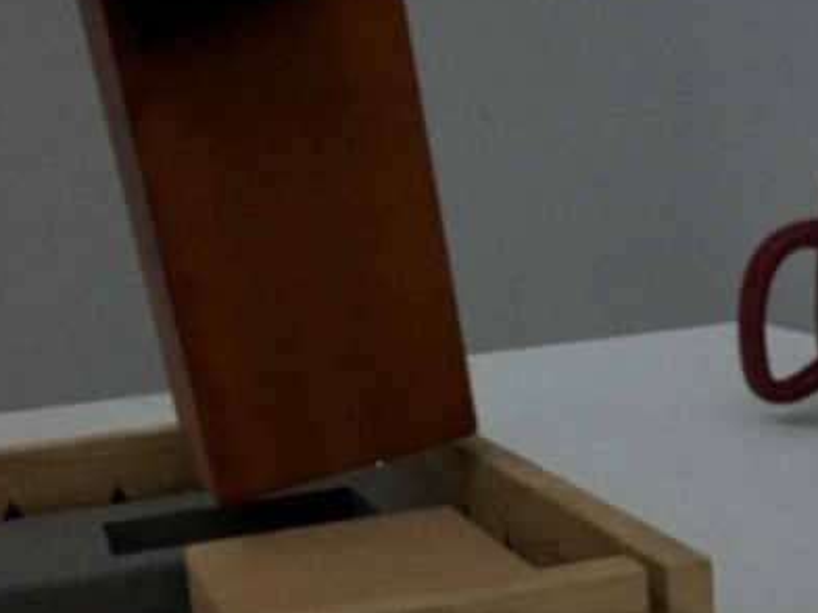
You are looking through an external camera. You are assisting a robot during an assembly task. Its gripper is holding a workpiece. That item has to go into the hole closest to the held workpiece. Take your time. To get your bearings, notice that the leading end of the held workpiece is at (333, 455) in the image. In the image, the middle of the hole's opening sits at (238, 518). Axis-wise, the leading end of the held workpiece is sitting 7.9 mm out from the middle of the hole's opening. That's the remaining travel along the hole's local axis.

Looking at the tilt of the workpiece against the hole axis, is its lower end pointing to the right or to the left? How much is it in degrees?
right, 5.6°

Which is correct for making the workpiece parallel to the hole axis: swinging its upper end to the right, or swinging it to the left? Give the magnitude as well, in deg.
right, 5.6°

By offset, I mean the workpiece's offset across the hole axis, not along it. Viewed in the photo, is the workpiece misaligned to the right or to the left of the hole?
Right

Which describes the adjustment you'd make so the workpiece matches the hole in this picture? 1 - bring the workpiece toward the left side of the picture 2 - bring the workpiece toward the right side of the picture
1

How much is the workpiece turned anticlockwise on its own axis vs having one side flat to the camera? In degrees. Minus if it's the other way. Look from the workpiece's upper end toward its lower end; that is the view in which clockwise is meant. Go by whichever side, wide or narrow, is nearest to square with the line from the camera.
14.4

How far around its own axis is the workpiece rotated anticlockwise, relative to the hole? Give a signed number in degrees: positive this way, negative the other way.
4.4

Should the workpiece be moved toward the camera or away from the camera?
away from the camera

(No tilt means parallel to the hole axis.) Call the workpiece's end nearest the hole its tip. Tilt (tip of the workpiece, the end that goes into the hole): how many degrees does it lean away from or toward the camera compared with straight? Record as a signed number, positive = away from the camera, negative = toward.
5.0°
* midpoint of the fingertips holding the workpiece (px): (227, 18)
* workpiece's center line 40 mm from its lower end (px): (254, 72)
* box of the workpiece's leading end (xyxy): [188, 407, 483, 511]
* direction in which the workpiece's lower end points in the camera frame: [0.18, 0.93, 0.31]
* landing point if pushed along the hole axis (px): (340, 527)
